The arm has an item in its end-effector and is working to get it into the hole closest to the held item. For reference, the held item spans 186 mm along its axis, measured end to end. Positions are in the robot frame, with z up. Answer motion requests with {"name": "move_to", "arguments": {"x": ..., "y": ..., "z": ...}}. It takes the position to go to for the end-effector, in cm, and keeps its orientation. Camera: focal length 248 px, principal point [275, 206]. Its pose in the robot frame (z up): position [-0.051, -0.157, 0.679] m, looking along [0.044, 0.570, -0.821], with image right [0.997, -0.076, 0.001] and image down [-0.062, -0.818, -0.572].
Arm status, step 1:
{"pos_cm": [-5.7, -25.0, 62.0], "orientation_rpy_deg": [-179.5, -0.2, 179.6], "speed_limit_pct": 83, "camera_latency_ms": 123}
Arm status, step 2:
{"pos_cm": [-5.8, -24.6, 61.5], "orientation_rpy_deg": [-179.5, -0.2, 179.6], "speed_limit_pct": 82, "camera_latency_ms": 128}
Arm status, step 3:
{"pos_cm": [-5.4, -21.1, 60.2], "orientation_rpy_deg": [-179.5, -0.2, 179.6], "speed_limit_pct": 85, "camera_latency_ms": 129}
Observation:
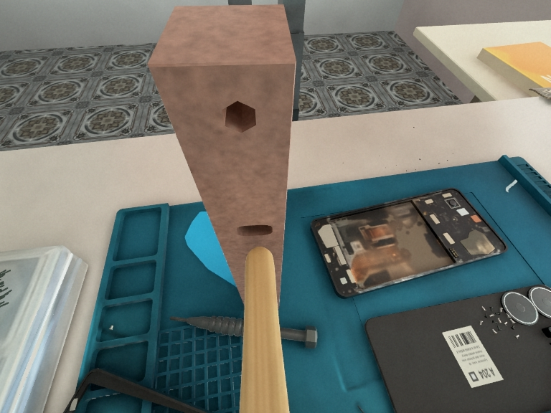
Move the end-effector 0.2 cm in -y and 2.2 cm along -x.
{"name": "move_to", "arguments": {"x": -7.6, "y": -21.3, "z": 60.2}}
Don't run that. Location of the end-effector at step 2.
[-5.8, -24.6, 61.5]
